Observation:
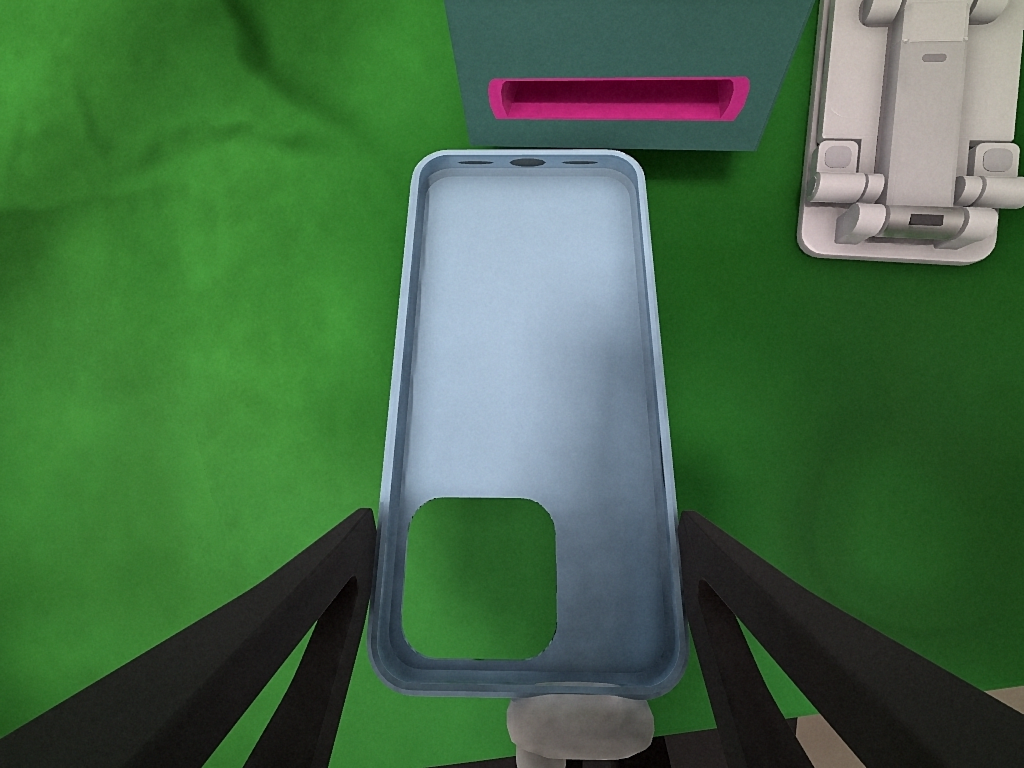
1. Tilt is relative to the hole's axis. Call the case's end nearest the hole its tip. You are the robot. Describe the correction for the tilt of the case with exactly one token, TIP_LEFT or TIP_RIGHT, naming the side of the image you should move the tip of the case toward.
TIP_RIGHT
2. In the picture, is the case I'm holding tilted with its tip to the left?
Yes
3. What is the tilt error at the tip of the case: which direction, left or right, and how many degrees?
Left, 11°
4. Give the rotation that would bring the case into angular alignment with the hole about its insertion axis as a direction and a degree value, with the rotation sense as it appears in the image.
anticlockwise 6 deg
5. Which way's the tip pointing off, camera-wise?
Toward the camera.
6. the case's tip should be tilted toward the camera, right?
no
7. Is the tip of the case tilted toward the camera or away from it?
toward
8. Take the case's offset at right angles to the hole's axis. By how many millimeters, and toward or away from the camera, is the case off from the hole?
10.5 mm away from the camera.
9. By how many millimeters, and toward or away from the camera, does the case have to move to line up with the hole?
10.5 mm toward the camera.
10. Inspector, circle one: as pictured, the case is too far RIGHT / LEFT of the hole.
Left
